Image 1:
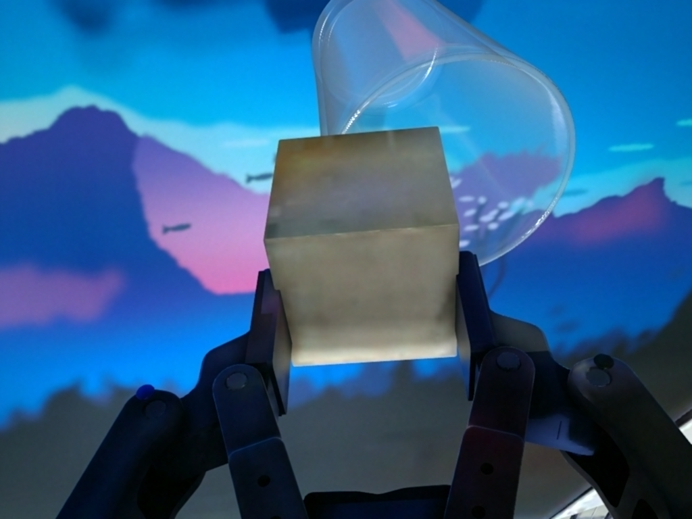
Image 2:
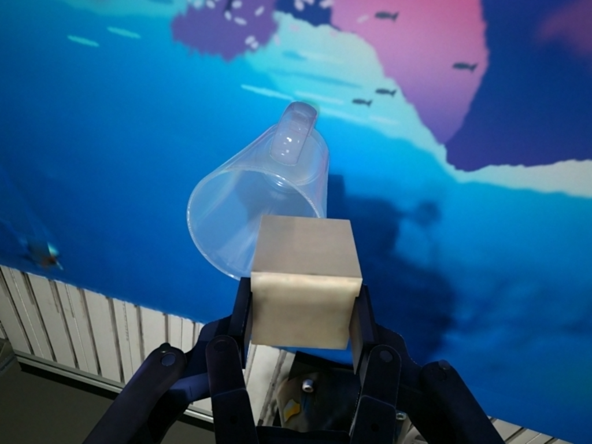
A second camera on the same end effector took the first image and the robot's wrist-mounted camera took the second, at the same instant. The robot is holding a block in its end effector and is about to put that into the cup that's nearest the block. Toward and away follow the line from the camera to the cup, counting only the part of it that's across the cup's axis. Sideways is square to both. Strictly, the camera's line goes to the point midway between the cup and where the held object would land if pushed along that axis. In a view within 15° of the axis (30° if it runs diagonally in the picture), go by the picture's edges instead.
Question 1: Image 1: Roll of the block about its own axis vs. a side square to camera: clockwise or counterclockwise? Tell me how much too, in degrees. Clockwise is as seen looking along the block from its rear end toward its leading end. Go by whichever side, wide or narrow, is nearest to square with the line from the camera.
3.1° counterclockwise

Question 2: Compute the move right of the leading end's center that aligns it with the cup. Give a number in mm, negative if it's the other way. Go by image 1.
+30.0

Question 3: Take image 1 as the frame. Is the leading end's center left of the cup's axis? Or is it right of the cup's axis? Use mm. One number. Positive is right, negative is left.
-30.0

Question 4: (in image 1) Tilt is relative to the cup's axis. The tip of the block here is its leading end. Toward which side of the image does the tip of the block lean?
Right

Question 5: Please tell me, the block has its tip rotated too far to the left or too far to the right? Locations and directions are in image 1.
Too far to the right.
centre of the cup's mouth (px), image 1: (452, 179)
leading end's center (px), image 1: (364, 198)
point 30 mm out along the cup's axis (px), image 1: (480, 230)
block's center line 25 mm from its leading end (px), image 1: (365, 245)
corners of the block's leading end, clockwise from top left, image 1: (278, 138), (438, 124), (439, 249), (301, 259)
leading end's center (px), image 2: (302, 251)
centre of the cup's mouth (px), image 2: (253, 233)
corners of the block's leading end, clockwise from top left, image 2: (261, 213), (349, 219), (338, 284), (261, 280)
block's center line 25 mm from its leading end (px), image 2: (302, 279)
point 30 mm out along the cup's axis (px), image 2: (238, 263)
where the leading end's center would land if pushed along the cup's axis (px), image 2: (304, 245)
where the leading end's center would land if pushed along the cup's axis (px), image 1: (361, 188)

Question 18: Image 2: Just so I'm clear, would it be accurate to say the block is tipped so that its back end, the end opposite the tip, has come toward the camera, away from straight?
Yes

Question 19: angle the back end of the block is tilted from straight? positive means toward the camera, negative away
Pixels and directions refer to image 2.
+3.3°
